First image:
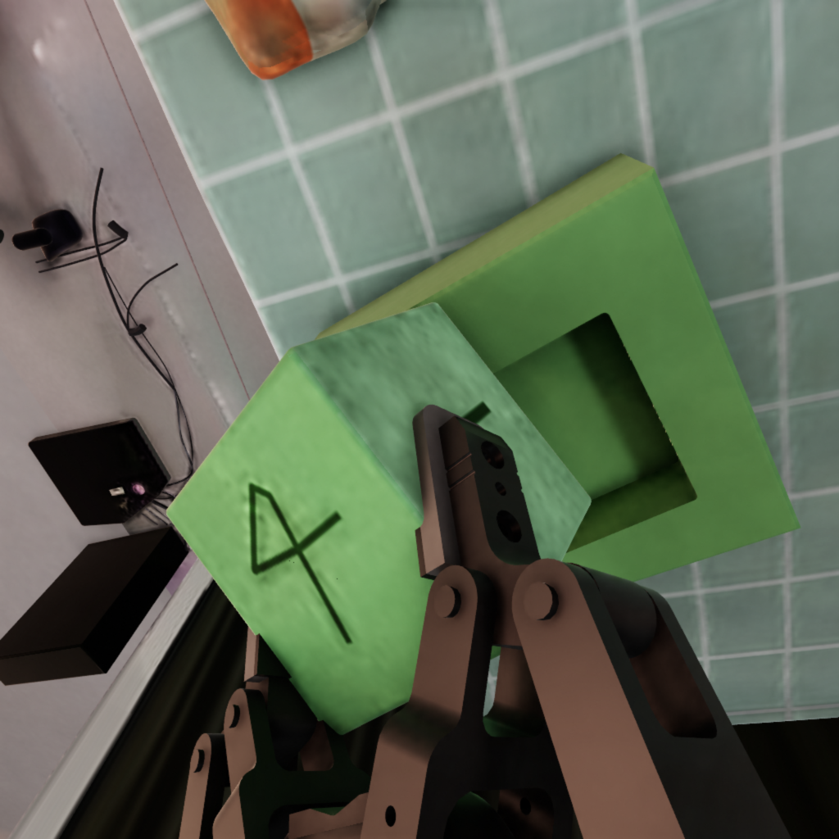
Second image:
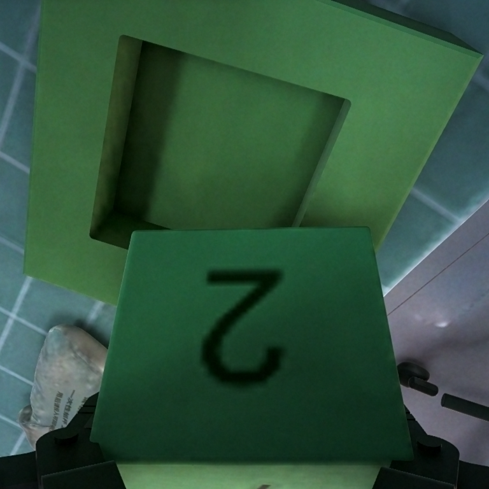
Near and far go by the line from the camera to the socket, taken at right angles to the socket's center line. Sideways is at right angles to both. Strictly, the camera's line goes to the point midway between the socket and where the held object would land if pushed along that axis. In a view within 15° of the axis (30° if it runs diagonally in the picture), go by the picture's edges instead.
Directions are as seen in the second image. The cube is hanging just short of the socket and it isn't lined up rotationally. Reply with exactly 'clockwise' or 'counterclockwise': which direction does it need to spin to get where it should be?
clockwise

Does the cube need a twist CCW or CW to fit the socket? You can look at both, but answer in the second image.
It needs a 14° twist CW.

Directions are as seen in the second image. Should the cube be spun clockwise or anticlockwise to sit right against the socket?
clockwise

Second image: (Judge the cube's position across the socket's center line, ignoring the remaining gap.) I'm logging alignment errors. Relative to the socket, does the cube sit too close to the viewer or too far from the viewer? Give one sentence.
It sits too far from the viewer.

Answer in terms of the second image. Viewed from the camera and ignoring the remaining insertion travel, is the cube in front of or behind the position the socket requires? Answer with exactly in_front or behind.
behind

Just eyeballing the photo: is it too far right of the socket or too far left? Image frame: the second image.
It's too far right.

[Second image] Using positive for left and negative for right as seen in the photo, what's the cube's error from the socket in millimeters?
-28 mm

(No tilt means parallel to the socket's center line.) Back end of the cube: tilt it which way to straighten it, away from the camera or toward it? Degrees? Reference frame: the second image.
Toward the camera, 17°

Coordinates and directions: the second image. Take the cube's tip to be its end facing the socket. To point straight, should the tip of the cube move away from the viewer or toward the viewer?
away

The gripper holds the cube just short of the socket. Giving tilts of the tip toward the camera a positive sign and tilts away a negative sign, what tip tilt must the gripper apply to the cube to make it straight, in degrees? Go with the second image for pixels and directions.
-17°

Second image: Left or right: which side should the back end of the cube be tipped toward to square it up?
Left

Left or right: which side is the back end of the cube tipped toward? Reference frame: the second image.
Right
